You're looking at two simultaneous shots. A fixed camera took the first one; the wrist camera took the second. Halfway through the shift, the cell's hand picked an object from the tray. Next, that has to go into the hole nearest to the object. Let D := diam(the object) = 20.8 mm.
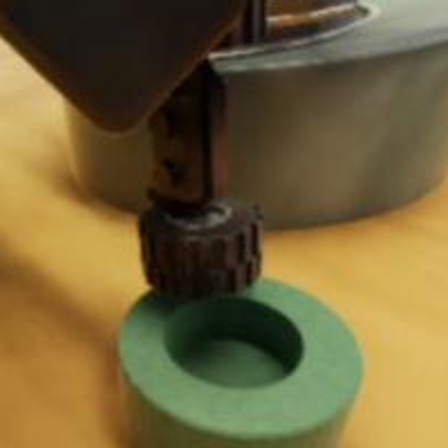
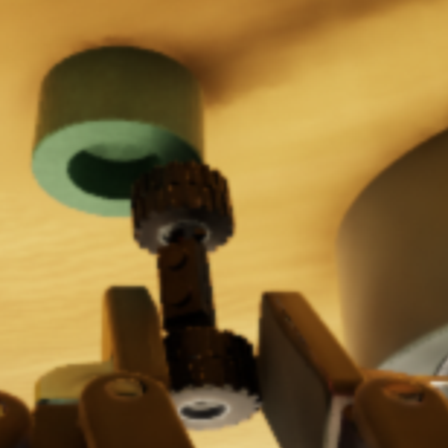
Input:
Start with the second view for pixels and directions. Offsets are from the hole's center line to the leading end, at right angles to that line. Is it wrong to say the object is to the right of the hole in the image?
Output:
No

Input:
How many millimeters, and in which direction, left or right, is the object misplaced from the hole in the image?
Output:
13.2 mm, right

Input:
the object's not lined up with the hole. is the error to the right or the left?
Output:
to the right

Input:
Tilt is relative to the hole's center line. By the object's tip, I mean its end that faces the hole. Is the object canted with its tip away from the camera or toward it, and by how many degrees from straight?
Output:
Tip away from the camera, 2°

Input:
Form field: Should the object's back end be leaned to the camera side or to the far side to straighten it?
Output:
The back end should be leaned 2° to the far side.

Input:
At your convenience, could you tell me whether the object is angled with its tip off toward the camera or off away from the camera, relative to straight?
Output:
Away

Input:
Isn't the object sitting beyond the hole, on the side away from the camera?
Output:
No

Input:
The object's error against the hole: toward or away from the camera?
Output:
Toward

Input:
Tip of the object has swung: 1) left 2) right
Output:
1

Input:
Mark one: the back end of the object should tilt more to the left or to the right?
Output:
left

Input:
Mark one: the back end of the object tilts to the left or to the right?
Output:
right
